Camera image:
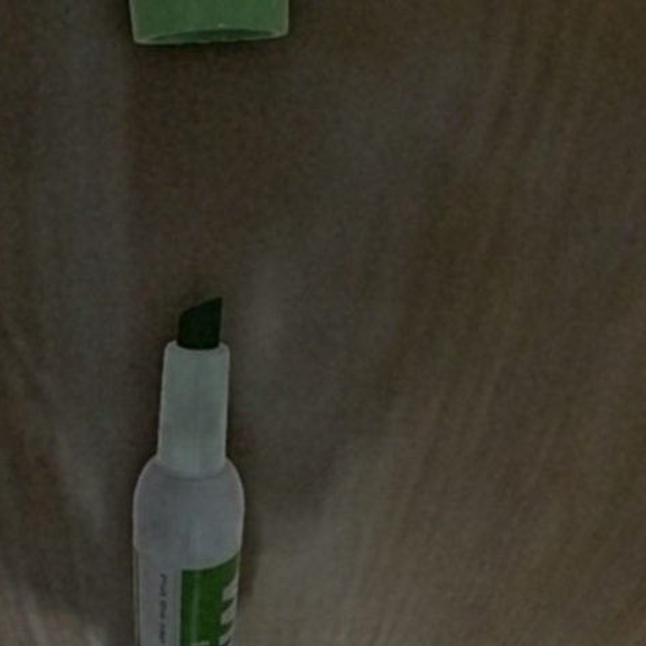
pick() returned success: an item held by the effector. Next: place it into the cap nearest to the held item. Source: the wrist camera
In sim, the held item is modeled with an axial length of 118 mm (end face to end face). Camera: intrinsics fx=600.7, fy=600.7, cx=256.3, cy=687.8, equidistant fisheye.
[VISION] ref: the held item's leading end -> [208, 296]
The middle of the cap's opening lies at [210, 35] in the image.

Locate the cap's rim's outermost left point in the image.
[145, 41]
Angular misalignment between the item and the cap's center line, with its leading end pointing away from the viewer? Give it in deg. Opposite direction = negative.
8
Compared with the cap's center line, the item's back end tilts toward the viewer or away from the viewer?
Toward
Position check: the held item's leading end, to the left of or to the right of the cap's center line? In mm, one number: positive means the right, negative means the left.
-1.8
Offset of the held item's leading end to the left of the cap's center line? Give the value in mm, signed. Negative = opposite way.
1.8
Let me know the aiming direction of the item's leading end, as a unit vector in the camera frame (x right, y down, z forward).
[0.10, -0.67, -0.74]
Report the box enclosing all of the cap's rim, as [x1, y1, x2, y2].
[145, 28, 276, 42]
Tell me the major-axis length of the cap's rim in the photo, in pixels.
132
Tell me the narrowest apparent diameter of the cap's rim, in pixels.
12
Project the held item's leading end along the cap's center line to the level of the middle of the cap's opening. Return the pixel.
[193, 35]
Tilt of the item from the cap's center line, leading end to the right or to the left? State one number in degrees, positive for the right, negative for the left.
8
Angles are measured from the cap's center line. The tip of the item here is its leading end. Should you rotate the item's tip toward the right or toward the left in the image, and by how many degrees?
Toward the left, 8°
